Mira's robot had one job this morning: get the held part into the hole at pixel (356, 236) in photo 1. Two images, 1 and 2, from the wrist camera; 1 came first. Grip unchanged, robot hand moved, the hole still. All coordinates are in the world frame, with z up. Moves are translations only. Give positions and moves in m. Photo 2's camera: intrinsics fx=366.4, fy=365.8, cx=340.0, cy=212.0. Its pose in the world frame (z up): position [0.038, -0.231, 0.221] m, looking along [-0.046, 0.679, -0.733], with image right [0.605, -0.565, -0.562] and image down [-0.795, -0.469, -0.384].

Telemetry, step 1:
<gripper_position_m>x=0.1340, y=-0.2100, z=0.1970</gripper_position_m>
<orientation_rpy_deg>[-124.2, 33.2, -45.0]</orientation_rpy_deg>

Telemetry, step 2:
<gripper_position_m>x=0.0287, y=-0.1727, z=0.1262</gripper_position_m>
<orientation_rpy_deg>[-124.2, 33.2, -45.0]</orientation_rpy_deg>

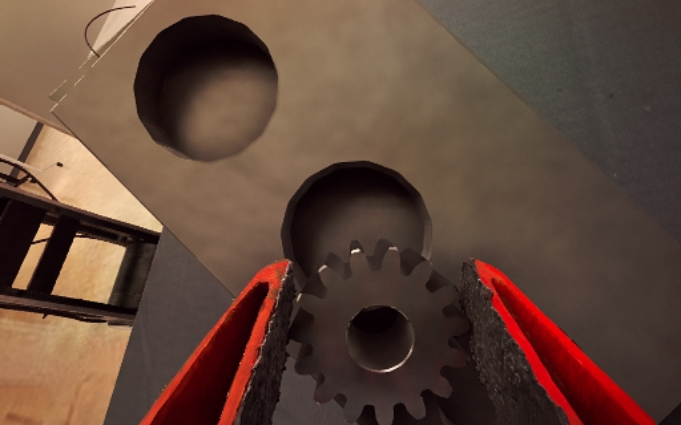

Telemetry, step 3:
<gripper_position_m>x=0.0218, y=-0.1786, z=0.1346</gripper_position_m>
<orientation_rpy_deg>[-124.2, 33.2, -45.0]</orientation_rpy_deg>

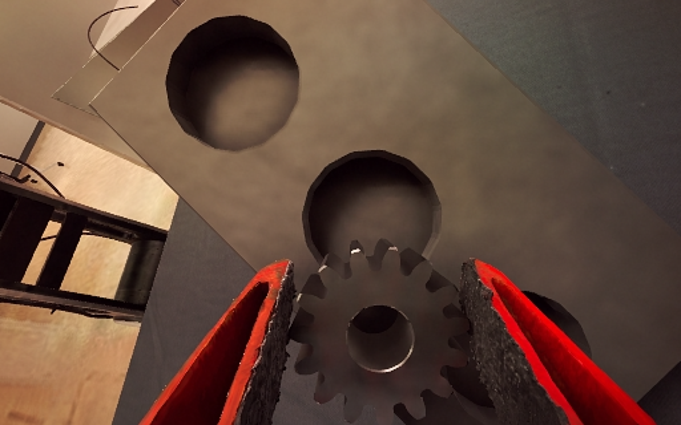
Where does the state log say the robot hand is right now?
x=0.0218, y=-0.1786, z=0.1346
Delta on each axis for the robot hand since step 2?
x=-0.0069, y=-0.0059, z=0.0084
